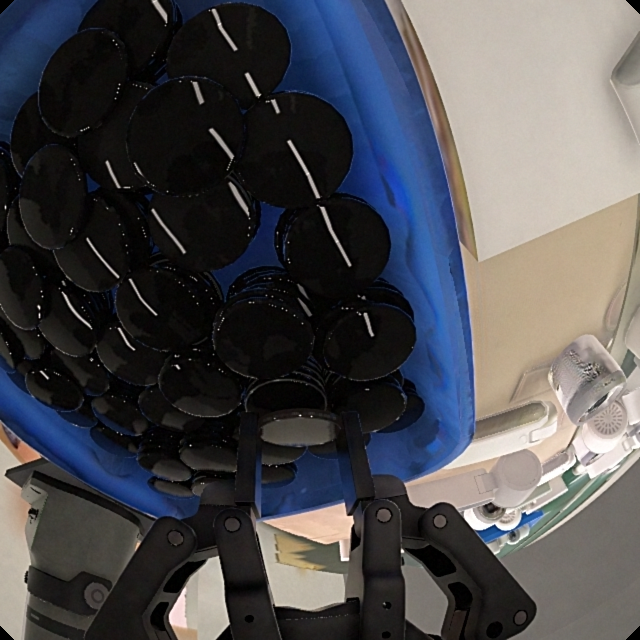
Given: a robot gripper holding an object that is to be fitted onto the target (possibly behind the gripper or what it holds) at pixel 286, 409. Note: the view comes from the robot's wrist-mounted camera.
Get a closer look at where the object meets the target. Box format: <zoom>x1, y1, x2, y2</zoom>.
<zoom>240, 320, 430, 510</zoom>
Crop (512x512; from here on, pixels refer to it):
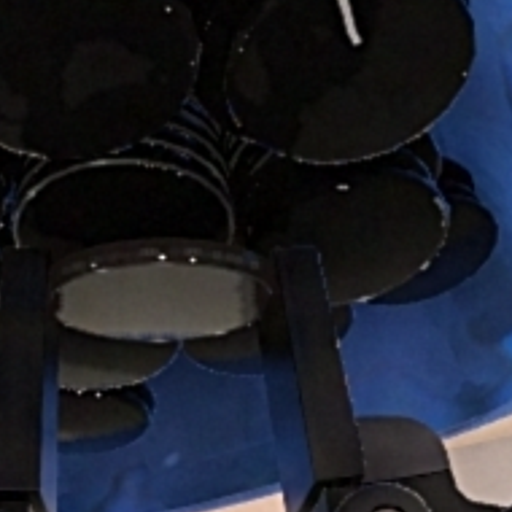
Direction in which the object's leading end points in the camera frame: [-0.06, -0.75, 0.66]
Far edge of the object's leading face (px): (161, 325)
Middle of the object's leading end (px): (160, 287)
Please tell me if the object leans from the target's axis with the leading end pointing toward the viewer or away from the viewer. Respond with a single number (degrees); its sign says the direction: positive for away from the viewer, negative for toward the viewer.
-13
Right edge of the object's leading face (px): (279, 282)
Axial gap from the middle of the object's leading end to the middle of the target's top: 9.5 mm
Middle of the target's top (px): (124, 241)
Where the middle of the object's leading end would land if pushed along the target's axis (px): (157, 238)
